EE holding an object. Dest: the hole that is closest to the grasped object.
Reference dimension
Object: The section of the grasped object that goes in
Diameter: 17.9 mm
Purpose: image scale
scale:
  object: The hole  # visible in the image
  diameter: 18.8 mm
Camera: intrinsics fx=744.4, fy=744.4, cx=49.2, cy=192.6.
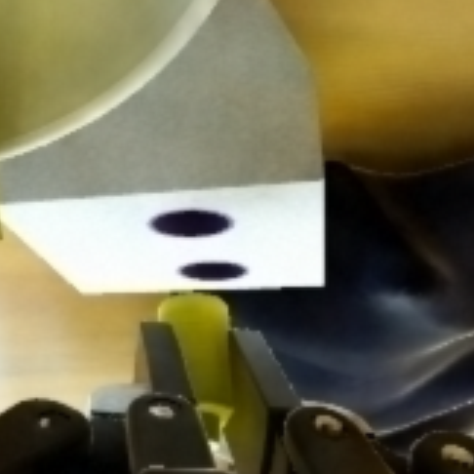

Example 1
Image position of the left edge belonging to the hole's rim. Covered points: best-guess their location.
(152, 224)
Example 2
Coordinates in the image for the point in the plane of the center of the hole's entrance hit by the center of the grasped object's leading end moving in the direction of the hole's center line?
(191, 221)
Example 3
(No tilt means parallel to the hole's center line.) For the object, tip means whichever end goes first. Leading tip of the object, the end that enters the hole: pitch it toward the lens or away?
Toward the lens
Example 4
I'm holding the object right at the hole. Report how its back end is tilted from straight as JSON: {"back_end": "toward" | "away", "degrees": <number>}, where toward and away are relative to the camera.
{"back_end": "toward", "degrees": 14}
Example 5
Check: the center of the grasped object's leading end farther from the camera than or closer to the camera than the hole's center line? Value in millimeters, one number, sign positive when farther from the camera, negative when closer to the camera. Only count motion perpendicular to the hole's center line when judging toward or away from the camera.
-2
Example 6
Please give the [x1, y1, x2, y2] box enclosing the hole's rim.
[152, 210, 229, 236]
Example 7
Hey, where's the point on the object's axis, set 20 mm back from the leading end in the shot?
(195, 391)
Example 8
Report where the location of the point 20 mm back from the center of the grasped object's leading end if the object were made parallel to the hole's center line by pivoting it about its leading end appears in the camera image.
(194, 397)
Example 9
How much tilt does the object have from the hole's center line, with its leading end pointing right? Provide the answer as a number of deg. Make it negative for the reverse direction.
-1
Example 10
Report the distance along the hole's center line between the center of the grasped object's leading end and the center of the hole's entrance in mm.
22 mm
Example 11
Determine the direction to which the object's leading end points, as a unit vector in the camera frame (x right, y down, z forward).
[0.08, -0.80, 0.59]
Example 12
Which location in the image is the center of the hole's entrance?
(190, 224)
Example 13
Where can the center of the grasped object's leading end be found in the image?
(193, 309)
